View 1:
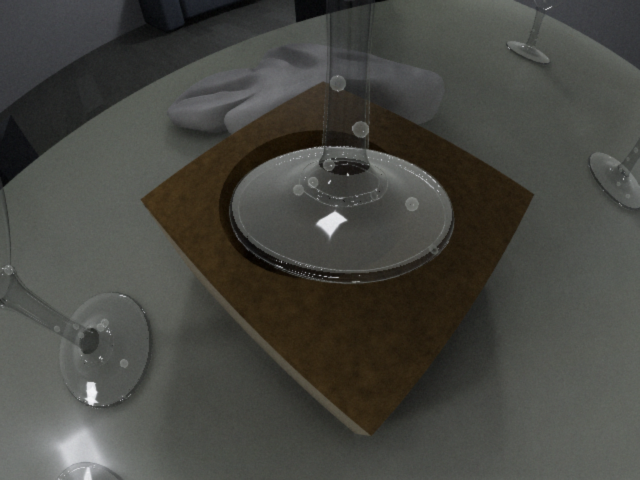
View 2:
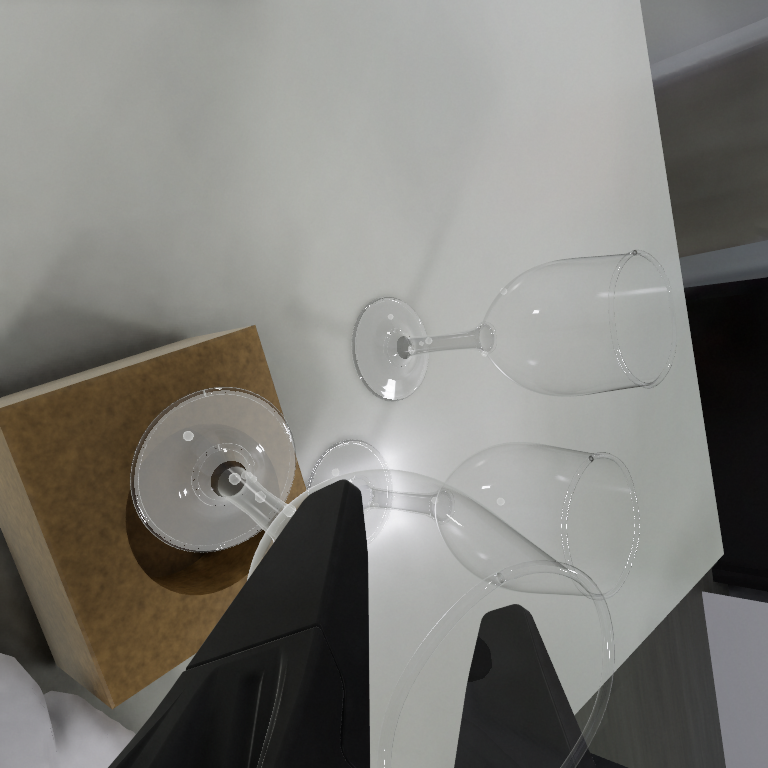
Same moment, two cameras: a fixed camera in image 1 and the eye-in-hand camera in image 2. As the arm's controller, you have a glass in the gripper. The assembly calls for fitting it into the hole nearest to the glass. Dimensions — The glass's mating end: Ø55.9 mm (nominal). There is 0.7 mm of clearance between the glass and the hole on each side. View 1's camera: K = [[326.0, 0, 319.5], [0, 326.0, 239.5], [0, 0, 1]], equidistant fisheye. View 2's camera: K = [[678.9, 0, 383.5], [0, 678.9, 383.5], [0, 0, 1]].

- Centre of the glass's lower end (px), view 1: (342, 202)
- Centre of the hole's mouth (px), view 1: (314, 190)
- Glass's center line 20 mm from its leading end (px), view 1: (346, 126)
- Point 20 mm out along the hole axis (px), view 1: (310, 136)
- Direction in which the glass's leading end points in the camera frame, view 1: [-0.01, 0.76, 0.65]
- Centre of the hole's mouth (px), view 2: (209, 508)
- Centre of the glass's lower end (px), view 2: (217, 469)
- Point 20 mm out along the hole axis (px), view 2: (240, 513)
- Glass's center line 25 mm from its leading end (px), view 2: (245, 493)
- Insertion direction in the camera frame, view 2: [-0.68, 0.04, 0.73]
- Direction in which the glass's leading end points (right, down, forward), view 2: [-0.54, -0.18, 0.82]
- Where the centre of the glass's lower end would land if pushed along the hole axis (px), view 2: (205, 468)
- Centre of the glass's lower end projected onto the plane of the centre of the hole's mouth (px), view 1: (341, 221)
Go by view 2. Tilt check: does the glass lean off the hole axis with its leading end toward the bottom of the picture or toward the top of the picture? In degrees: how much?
Up, 14.8°
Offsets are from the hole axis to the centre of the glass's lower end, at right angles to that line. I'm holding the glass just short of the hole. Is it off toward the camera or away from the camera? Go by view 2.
It's off toward the camera.
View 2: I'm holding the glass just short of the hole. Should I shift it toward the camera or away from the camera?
I should shift it away from the camera.
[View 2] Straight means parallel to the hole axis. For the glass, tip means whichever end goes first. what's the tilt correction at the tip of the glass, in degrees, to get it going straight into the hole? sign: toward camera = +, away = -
+6.6°
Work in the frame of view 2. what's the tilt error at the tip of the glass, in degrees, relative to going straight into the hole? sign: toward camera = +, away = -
-6.6°
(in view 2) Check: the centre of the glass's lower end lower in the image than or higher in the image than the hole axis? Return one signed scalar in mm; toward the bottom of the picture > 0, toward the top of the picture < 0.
-13.0
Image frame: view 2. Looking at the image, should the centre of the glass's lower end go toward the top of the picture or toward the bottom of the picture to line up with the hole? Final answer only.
Down
